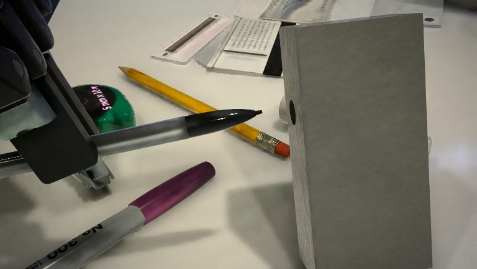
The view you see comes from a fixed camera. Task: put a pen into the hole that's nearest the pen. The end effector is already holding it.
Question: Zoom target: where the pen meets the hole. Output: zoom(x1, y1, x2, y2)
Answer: zoom(180, 30, 320, 170)
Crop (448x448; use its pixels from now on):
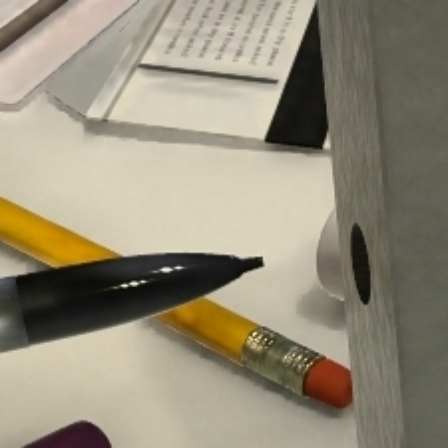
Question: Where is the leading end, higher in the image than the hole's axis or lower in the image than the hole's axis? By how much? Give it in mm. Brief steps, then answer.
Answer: Leading end at [263, 261], hole at [360, 264]
Gap along the axis ≈ 11.6 mm
Pushed straight in, it lands at [359, 248]
Its miss has a component of 15.4 px up in the image
Scale that way ≈ 8.52 px/mm
Offset = 15.4 / 8.52 = 1.8 mm
=> 1.8 mm higher
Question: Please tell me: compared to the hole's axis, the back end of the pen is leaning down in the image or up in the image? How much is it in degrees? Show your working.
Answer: Leading end at [263, 261]
30 mm back along its center line: [9, 313]
If it were straight, that would be at [6, 295]
The difference has a component of 19.1 px down in the image
At about 8.7 px/mm, that's 19.1 / 8.7 = 2.2 mm
Its back end leans asin(2.2 / 30) = 4° that way, so its leading end points up in the image
=> 4° down
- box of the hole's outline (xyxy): [350, 223, 370, 305]
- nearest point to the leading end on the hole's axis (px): [264, 277]
